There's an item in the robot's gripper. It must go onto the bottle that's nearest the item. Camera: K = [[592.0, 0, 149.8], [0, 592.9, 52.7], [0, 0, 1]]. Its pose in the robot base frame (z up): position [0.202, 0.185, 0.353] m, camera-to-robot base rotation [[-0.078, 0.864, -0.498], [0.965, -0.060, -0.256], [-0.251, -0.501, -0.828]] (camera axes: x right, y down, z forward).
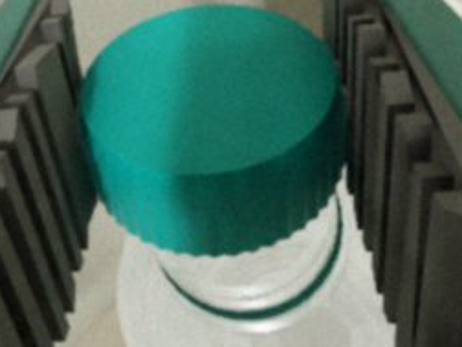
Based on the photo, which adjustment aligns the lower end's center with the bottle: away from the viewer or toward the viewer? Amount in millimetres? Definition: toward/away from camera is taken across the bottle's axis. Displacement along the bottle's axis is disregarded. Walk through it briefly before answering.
Lower end at (214, 146), bottle at (232, 193)
Gap along the axis ≈ 10.9 mm
Pushed straight on, it lands at (226, 174)
Its miss has a component of 19.2 px away from the viewer
Scale that way ≈ 6.86 px/mm
Offset = 19.2 / 6.86 = 2.8 mm
Answer: toward, 2.8 mm
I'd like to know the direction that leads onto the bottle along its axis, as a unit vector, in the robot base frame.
[0.00, 0.00, -1.00]
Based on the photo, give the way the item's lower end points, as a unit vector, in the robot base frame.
[0.36, -0.05, -0.93]
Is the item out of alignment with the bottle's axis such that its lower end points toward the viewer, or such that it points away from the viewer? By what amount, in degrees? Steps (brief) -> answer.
Lower end at (214, 146)
10 mm back along its center line: (205, 88)
If it were straight, that would be at (199, 114)
The difference has a component of 23.7 px away from the viewer
At about 7.69 px/mm, that's 23.7 / 7.69 = 3.1 mm
Its rear end leans asin(3.1 / 10) = 18° that way, so its lower end points toward the viewer
Answer: toward, 18 deg
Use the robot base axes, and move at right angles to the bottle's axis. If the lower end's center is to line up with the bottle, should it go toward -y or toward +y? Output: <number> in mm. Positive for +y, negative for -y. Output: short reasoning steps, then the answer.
Move to the right ≈ -0.3 mm, along [-0.41, 0.91, 0.00]
Move away from the viewer ≈ -2.8 mm, along [-0.91, -0.41, 0.00]
y: -0.3 × 0.91 + -2.8 × -0.41 = 0.9 mm
Answer: 0.9
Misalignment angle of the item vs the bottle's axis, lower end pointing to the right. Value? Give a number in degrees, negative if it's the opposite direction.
-11
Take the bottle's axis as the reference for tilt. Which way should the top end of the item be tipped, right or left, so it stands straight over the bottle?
It should be tipped left.
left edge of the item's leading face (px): (93, 181)
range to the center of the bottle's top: 8.6 cm
